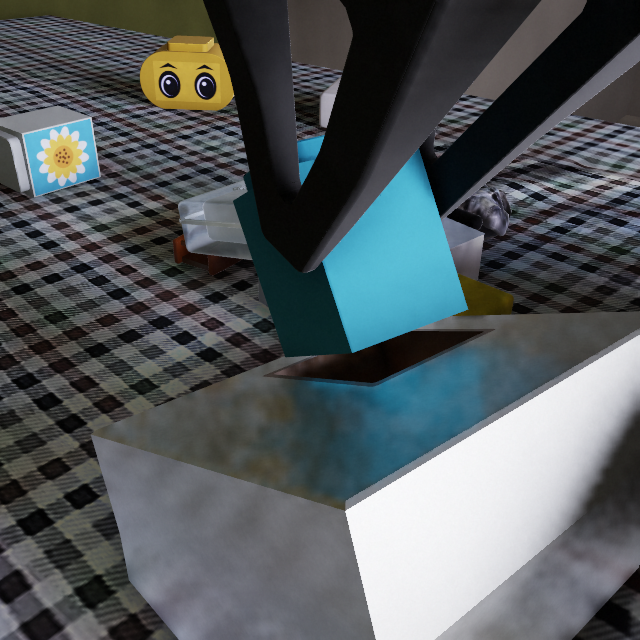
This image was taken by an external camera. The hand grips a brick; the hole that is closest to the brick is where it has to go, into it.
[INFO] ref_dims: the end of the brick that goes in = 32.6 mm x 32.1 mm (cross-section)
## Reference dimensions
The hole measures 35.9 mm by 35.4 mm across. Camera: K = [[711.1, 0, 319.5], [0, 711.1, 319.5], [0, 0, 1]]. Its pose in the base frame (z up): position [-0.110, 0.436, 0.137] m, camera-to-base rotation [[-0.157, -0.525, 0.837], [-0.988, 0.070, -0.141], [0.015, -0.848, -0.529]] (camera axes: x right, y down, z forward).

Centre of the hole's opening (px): (376, 353)
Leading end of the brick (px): (373, 335)
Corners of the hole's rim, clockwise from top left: (270, 374), (378, 331), (487, 330), (374, 383)
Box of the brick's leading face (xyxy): [282, 308, 471, 359]
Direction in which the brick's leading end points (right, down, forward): [0.29, 0.95, 0.07]
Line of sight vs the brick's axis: 83 degrees
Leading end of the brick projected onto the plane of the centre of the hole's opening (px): (377, 352)
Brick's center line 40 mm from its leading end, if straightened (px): (334, 159)
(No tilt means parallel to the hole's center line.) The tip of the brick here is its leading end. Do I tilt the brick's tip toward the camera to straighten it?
No.
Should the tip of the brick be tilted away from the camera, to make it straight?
Yes
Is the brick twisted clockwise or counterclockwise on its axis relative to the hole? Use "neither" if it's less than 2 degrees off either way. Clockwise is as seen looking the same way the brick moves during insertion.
Clockwise
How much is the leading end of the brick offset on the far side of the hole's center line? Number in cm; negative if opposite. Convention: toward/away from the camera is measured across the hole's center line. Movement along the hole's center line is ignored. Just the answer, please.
0.02
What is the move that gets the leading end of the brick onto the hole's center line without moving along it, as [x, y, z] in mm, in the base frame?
[-0.2, 0.2, 0.1]
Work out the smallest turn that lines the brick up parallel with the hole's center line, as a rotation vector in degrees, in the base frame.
[3, -5, -1]
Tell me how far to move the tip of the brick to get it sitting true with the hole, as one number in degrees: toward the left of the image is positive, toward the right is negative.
4°
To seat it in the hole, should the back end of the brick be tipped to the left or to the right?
right
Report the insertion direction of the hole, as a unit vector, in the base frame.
[-0.41, -0.18, -0.90]
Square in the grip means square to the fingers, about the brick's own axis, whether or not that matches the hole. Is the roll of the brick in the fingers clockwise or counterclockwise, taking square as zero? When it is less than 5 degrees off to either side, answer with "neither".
Clockwise
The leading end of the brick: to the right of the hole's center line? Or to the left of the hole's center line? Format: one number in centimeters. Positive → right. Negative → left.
0.02
